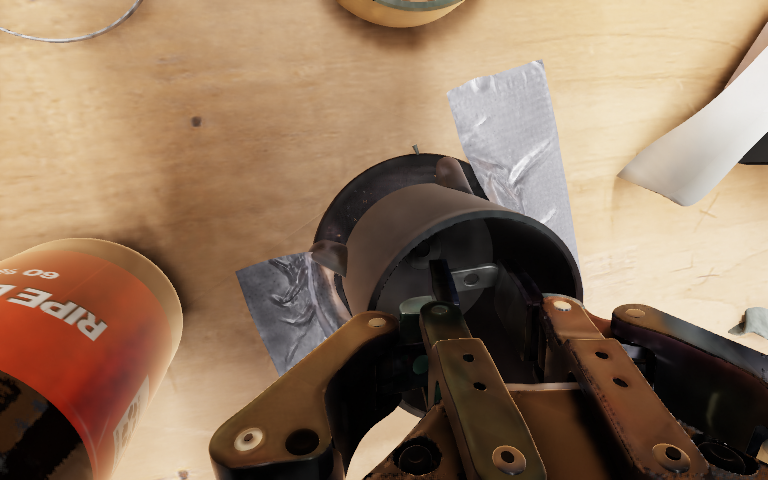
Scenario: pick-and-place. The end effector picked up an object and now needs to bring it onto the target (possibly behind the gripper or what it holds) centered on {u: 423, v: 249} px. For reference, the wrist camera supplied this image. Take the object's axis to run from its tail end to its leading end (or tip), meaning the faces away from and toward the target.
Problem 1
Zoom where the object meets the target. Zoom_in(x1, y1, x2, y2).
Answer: zoom_in(380, 170, 550, 340)
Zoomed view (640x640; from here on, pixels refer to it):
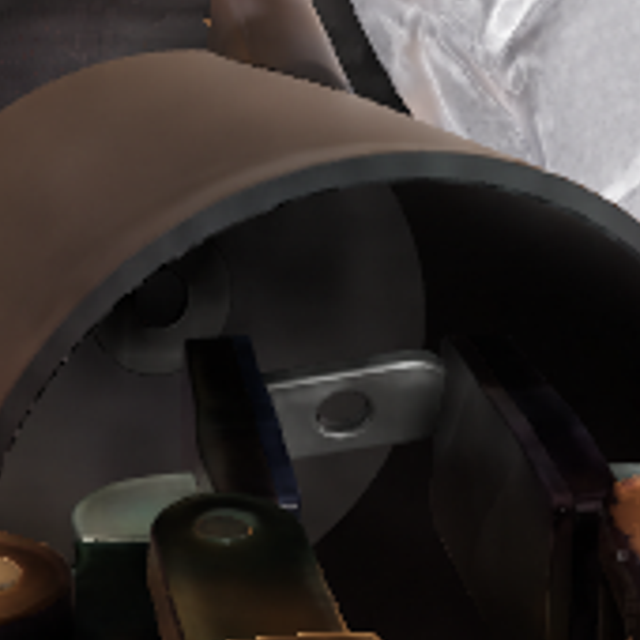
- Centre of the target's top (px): (162, 300)
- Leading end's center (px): (338, 398)
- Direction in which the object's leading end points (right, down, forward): [0.00, -0.47, 0.88]
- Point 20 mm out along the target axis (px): (215, 347)
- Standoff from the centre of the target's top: 3.38 cm
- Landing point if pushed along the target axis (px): (231, 311)
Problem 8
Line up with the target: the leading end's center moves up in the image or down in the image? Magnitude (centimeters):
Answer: 0.20 cm up
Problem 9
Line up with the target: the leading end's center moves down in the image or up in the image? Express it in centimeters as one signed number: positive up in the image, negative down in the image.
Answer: 0.20
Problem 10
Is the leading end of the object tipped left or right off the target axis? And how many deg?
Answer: 11.7° right
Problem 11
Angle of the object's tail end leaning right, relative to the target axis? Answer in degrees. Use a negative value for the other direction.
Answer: -11.7
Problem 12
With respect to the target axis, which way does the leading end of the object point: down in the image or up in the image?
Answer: Up
